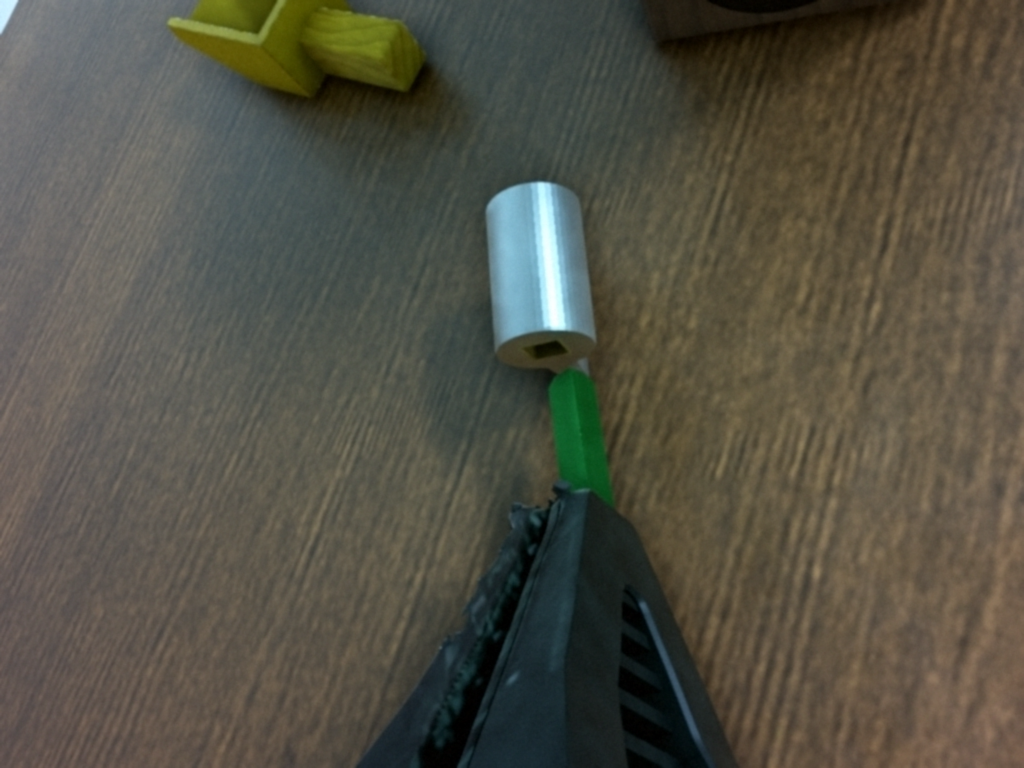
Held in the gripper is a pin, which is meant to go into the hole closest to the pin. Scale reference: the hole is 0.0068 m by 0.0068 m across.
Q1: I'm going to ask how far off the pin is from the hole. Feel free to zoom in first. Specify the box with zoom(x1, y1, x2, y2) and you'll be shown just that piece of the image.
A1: zoom(420, 260, 700, 540)
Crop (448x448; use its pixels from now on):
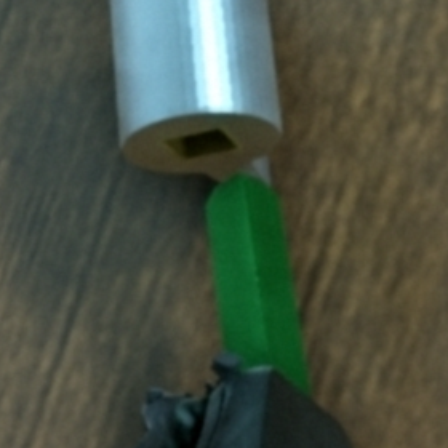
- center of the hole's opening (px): [201, 144]
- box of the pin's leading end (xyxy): [206, 165, 271, 198]
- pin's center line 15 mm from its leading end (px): [257, 305]
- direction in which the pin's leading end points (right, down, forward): [-0.08, -0.86, 0.50]
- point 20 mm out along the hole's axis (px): [217, 317]
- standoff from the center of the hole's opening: 5.0 mm
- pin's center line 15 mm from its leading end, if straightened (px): [252, 314]
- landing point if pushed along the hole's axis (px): [235, 140]

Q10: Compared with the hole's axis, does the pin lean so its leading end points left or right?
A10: left

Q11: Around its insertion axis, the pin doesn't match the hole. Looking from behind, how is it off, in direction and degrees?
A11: Counter-clockwise by 28°

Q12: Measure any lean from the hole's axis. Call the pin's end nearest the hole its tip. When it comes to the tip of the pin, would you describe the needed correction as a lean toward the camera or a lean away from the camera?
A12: Toward

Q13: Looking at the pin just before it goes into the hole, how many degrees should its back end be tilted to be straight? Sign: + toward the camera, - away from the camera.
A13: -10°
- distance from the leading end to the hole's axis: 3.8 mm
